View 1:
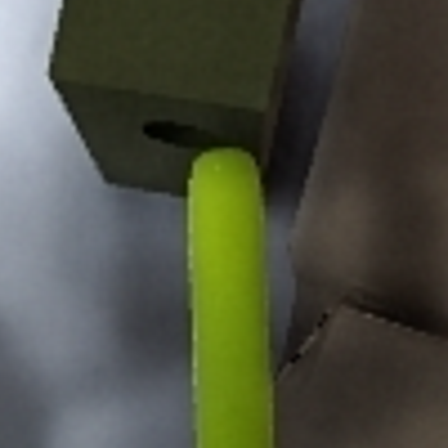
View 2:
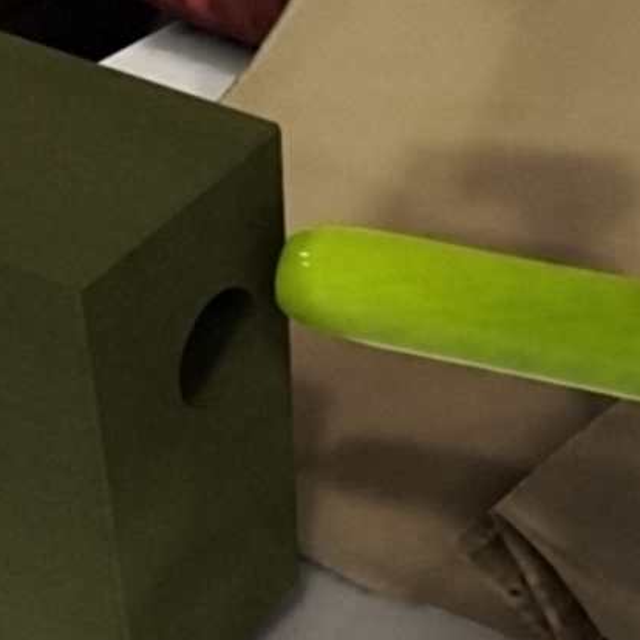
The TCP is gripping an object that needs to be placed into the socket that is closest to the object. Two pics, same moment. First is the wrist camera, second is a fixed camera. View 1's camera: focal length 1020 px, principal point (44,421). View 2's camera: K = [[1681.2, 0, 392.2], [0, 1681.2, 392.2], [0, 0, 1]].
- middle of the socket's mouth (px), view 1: (182,136)
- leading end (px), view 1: (223,153)
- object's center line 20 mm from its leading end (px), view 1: (228,279)
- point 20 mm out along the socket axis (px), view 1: (157,254)
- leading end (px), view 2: (285,269)
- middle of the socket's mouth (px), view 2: (218,349)
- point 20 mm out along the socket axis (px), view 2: (381,415)
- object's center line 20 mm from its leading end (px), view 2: (470,306)
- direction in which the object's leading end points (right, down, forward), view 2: [-0.96, -0.20, 0.20]
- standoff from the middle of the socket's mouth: 3.6 mm
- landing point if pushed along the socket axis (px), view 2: (256,259)
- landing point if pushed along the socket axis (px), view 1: (227,131)

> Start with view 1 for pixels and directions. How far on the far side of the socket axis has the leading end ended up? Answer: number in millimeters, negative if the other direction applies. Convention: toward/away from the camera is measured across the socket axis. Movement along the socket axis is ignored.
-7.6

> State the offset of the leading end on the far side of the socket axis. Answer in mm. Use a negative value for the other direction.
-7.6

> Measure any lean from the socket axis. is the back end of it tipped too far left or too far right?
right

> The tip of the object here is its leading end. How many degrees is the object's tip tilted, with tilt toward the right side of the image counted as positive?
-15°

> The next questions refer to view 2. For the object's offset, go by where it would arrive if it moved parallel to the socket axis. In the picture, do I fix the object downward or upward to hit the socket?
Fix it downward in the picture.
